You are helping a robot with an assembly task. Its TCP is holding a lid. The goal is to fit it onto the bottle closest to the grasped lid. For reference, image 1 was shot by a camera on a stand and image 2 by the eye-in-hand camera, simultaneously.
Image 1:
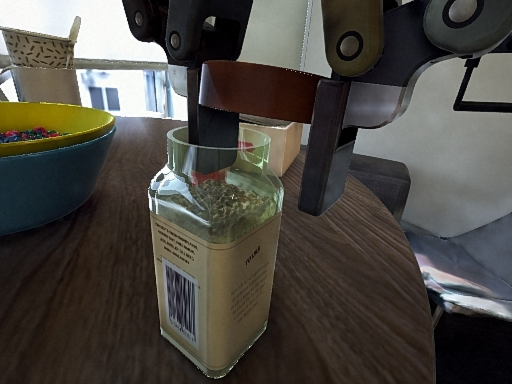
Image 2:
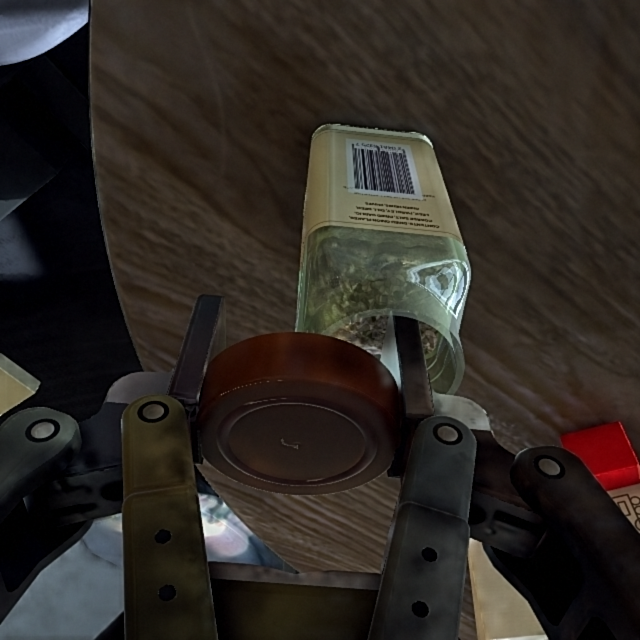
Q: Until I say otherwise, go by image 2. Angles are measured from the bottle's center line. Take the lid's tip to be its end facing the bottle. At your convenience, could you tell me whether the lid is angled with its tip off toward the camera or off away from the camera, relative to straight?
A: Toward
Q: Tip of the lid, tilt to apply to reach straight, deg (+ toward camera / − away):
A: -8°
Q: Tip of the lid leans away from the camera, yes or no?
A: No
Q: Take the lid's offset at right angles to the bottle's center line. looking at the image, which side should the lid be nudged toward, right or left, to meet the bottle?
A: right
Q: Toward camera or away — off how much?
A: 2 mm toward the camera.
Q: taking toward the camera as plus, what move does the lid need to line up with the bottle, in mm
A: -2 mm
